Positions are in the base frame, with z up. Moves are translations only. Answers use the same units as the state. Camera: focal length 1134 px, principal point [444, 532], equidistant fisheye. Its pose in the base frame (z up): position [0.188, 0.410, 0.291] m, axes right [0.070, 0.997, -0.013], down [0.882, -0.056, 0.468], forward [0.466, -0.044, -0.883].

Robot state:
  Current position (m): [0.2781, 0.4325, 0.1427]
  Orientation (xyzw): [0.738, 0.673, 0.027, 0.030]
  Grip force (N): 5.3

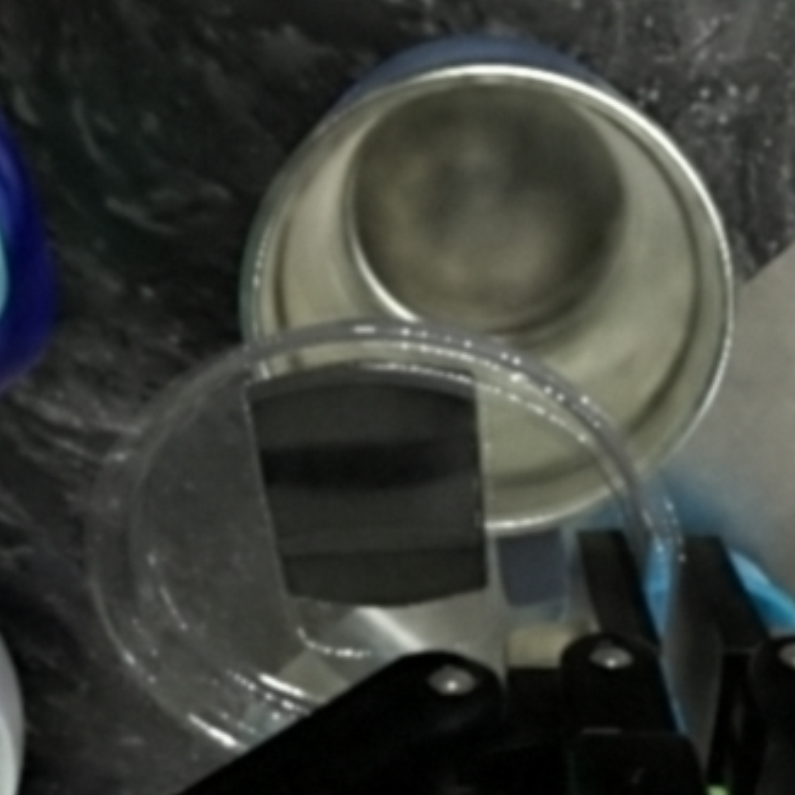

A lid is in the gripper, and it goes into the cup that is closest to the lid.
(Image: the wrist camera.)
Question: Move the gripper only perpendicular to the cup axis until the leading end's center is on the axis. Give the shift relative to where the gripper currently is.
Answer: [-0.0247, 0.0185, 0.0000]
